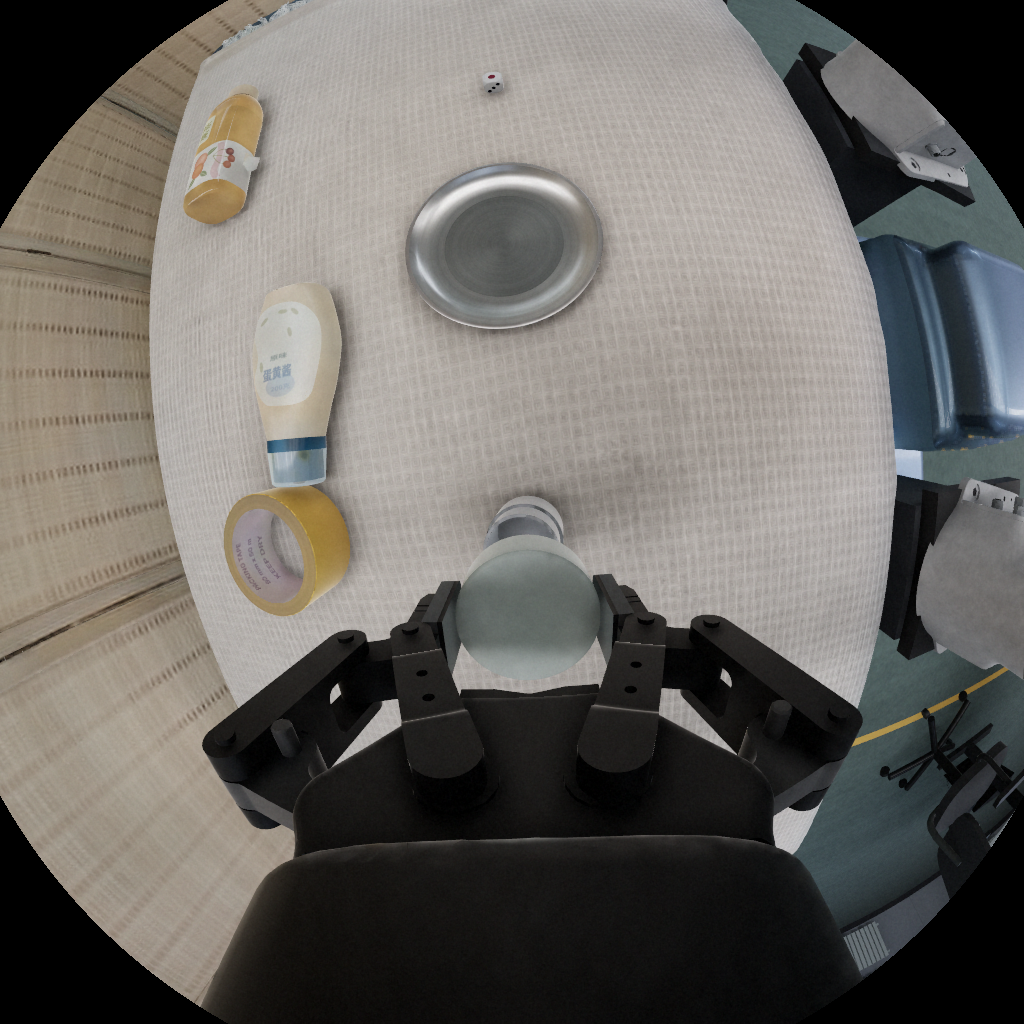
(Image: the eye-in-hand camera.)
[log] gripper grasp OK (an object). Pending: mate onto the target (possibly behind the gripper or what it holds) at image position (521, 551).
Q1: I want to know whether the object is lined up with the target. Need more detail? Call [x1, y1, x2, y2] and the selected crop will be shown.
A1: [420, 460, 650, 690]
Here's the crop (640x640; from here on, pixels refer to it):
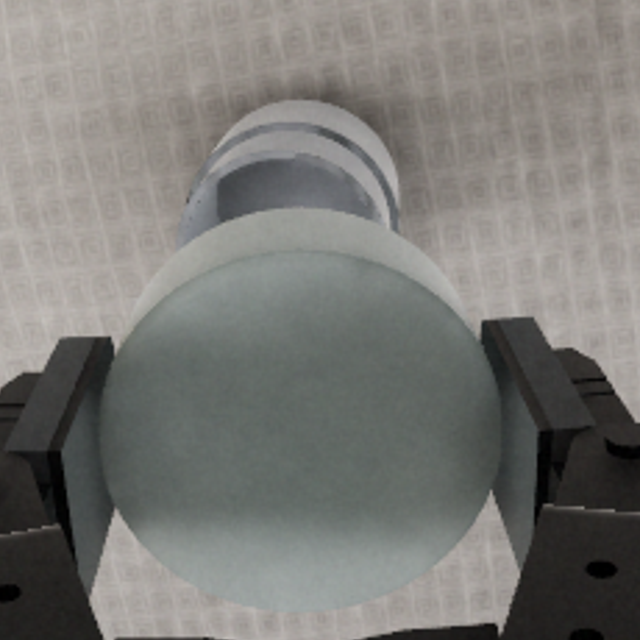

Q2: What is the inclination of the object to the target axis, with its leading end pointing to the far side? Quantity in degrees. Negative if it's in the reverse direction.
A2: +2

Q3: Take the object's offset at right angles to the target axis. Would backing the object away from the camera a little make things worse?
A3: No

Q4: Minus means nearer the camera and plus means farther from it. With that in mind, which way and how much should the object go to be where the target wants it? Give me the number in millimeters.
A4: +6.9 mm
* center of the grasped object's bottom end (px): [299, 380]
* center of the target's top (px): [281, 255]
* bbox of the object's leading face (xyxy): [121, 207, 477, 533]
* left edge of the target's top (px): [177, 227]
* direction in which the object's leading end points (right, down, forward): [0.03, -0.19, 0.98]
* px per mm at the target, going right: 4.8
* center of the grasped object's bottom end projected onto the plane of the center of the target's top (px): [329, 235]
